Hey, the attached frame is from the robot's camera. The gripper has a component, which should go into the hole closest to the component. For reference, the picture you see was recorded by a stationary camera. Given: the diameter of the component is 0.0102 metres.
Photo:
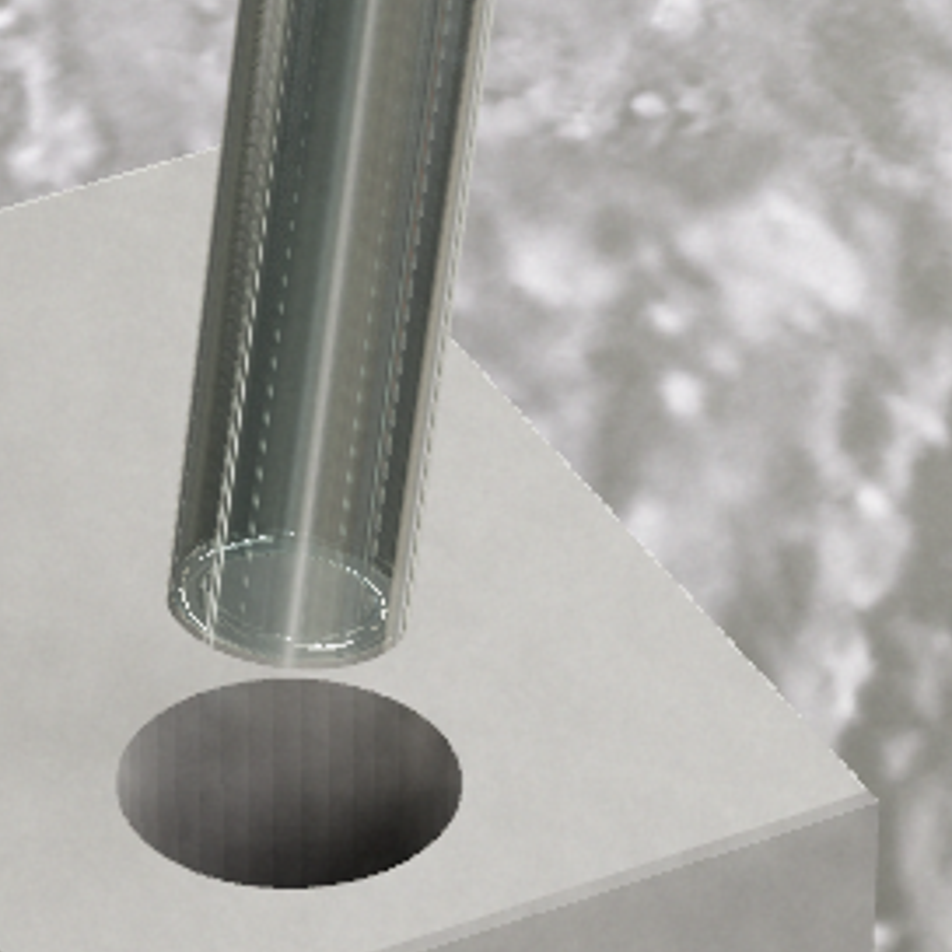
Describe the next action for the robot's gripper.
Swing the component's top 6 degrees left and 5 degrees to the near side, pivoting on its leading end. Move the component 4 mm to the near side. Then push it straight in.
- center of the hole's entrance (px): (289, 782)
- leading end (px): (288, 604)
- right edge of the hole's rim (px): (463, 782)
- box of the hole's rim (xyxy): [115, 678, 462, 888]
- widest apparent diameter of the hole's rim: 347 px
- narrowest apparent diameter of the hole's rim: 210 px
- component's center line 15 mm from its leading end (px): (328, 290)
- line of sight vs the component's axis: 59 degrees
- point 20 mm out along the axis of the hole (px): (289, 388)
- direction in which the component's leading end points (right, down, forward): [-0.15, 0.83, 0.53]
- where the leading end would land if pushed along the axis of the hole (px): (288, 727)
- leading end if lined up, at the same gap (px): (289, 658)
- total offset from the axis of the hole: 4 mm
